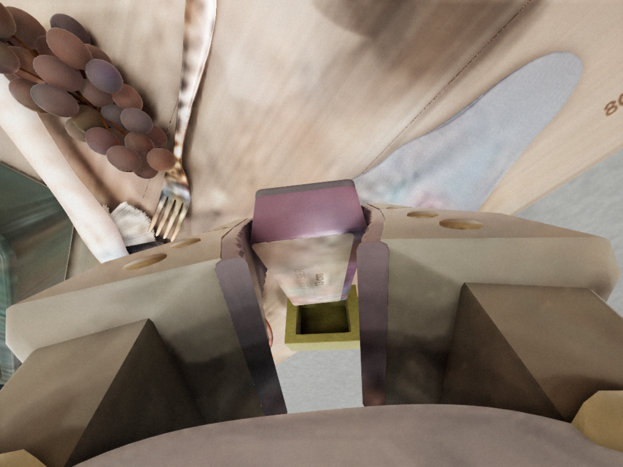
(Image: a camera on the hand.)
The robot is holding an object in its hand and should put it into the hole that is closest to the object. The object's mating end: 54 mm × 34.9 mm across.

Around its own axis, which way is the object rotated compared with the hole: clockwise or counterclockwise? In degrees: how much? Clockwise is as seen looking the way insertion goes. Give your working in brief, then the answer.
Across its leading end, its midline runs from [293, 288] to [342, 283]
Matched to the hole, that would run from [293, 287] to [343, 285]
So it's rolled about 3° counterclockwise
So: Counterclockwise, 3°

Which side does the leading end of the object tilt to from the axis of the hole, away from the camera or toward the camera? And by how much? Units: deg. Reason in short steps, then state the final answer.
If it were straight, the object would be seen about 25° from end-on
It's seen about 17° from end-on
Its rear end leans 25 - 17 = 8° toward the camera, so its leading end points away from the camera
So: Away, 8°

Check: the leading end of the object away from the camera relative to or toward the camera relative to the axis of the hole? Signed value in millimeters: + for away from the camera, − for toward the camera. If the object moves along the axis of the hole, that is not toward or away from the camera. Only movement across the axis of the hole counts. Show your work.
Leading end at [318, 286], hole at [322, 314]
Gap along the axis ≈ 26.1 mm
Pushed straight in, it lands at [320, 296]
Its miss has a component of 18.1 px away from the camera
Scale that way ≈ 0.9 px/mm
Offset = 18.1 / 0.9 = 20.1 mm
So: 20.1
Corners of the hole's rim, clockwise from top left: [296, 298], [346, 295], [351, 332], [295, 334]
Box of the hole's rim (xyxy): [295, 295, 351, 334]
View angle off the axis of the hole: 18°
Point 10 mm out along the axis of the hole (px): [321, 311]
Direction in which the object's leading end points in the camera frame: [0.07, 0.53, 0.84]
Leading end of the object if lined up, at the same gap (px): [320, 305]
